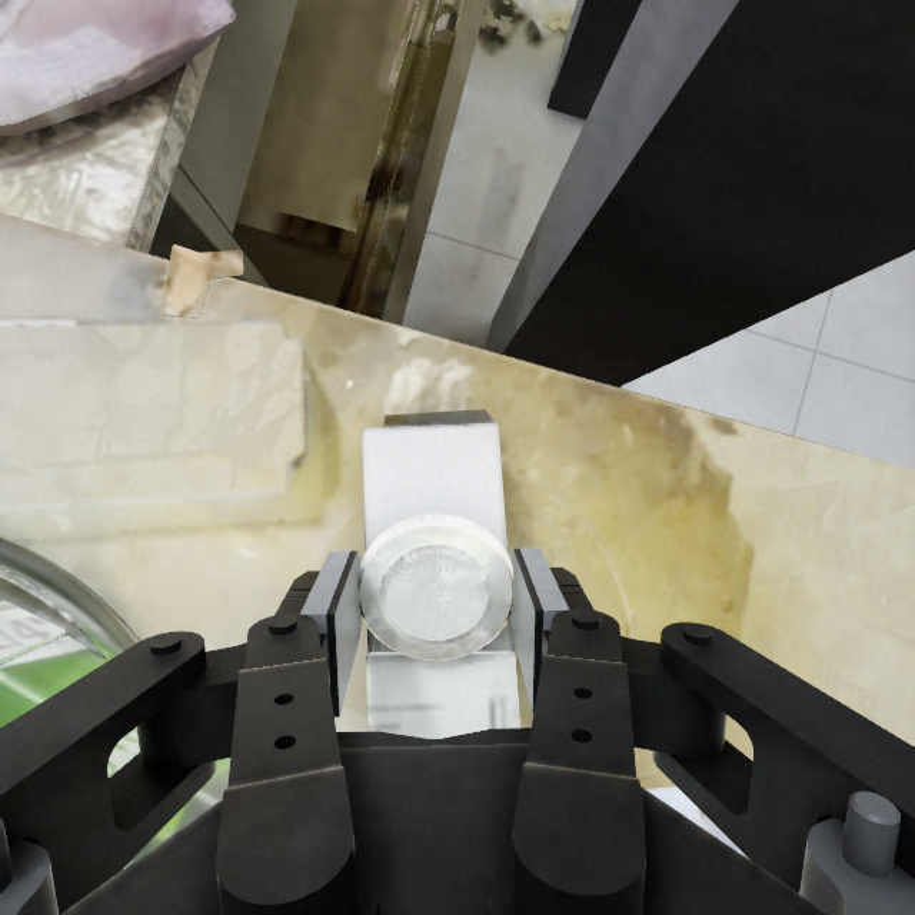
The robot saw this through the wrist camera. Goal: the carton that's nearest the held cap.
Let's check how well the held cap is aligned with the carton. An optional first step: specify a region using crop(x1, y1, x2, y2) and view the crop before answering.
crop(190, 300, 760, 870)
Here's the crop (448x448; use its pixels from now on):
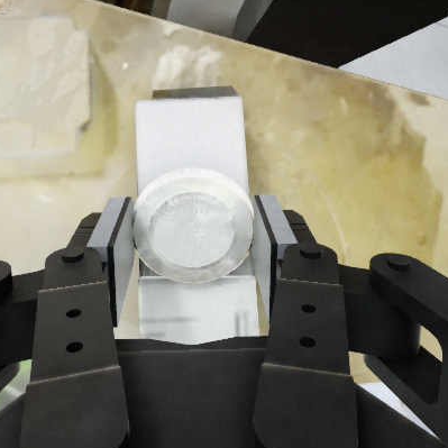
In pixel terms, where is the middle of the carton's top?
[194, 189]
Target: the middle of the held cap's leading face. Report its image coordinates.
[193, 223]
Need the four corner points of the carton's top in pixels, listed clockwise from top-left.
[132, 99], [247, 95], [255, 277], [139, 284]
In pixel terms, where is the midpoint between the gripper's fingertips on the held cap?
[193, 232]
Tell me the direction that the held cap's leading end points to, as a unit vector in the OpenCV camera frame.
[-0.03, -0.31, 0.95]
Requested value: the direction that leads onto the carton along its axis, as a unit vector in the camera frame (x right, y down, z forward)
[-0.06, 0.04, 1.00]
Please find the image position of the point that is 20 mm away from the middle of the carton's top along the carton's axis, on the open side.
[196, 196]
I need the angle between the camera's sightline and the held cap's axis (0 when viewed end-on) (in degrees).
29.5
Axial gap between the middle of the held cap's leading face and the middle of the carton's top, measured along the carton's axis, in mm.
Can't tell exactly from nearly end-on: roughly 0 to 11 mm. A side view would help.
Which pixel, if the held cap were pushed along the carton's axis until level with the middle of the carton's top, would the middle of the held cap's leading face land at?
[192, 219]
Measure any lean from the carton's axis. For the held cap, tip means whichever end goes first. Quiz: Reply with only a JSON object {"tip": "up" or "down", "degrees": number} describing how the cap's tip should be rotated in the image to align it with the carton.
{"tip": "down", "degrees": 20.3}
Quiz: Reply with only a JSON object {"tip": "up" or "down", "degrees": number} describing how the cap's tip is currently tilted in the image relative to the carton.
{"tip": "up", "degrees": 20.3}
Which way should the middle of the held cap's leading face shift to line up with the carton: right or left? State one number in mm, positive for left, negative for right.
-0.4
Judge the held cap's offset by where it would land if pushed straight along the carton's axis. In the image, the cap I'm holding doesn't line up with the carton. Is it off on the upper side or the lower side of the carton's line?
lower
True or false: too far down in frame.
True
